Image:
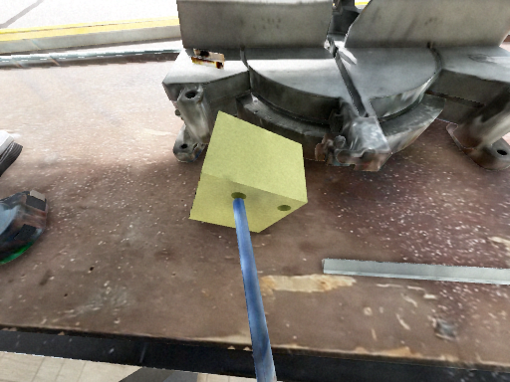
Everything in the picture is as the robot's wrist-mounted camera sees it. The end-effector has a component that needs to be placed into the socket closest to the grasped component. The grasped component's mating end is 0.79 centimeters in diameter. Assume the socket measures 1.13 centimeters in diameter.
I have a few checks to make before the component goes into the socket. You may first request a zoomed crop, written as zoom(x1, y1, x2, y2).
zoom(190, 170, 290, 270)
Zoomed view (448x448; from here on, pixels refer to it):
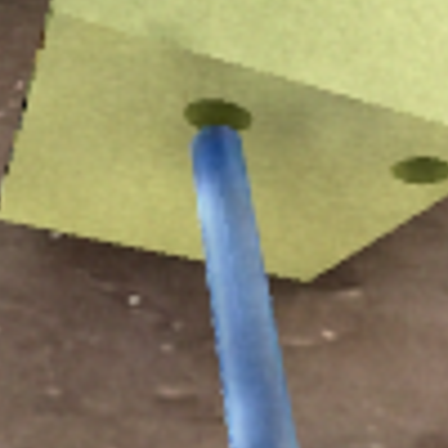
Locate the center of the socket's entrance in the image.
(218, 117)
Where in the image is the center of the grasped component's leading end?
(214, 135)
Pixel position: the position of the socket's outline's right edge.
(253, 121)
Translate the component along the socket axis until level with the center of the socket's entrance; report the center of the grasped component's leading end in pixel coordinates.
(217, 109)
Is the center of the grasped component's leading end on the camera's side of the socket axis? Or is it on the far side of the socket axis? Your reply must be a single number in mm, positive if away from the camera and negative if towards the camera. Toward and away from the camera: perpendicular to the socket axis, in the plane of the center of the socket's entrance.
-2.6
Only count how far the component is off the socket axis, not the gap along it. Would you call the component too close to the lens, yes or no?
Yes
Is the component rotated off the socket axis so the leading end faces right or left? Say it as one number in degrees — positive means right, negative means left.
-14
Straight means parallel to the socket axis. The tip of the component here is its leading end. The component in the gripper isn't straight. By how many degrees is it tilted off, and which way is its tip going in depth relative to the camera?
7°, tip away from the camera
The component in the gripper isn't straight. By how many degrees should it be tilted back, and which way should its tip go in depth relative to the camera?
7°, tip toward the camera
